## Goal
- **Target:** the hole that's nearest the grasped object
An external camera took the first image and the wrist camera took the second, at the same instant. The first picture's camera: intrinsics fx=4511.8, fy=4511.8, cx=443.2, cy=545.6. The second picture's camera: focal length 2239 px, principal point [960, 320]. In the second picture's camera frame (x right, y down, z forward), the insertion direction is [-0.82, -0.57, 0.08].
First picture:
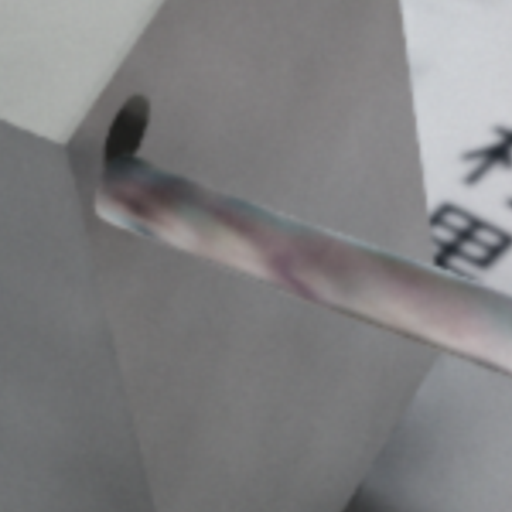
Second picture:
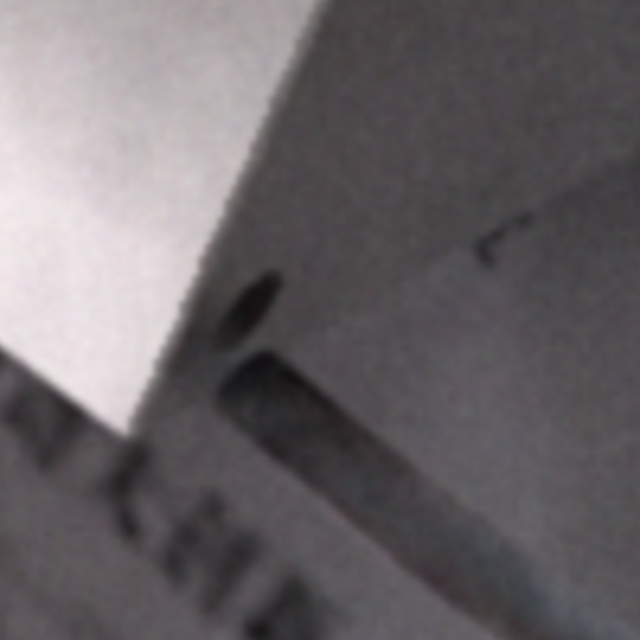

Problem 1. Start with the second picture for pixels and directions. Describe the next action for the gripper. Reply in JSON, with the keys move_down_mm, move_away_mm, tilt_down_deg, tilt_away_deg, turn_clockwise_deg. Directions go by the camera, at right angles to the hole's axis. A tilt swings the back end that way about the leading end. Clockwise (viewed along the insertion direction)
{"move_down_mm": -3.2, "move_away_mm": -2.5, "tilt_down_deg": -2, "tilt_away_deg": 3, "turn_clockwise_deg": 0}
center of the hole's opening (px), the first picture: [126, 133]
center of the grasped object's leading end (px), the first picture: [112, 185]
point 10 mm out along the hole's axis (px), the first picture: [254, 185]
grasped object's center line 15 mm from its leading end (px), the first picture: [305, 257]
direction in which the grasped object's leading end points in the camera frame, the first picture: [-0.87, -0.34, 0.34]
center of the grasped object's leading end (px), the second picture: [241, 379]
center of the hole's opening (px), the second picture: [247, 312]
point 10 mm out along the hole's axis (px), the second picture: [388, 414]
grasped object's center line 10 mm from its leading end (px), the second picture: [374, 484]
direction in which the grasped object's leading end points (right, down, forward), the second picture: [-0.80, -0.59, 0.13]
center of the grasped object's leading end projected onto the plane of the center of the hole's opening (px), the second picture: [223, 366]
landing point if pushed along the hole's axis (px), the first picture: [96, 178]
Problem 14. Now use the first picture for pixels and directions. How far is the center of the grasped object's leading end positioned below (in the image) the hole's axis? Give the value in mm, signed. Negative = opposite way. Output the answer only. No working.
3.6
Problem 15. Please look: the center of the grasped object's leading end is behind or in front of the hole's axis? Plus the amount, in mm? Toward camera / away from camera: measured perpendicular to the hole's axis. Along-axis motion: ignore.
in front, 1.9 mm
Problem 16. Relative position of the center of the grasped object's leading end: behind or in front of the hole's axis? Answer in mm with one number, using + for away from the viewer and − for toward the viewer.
-1.9
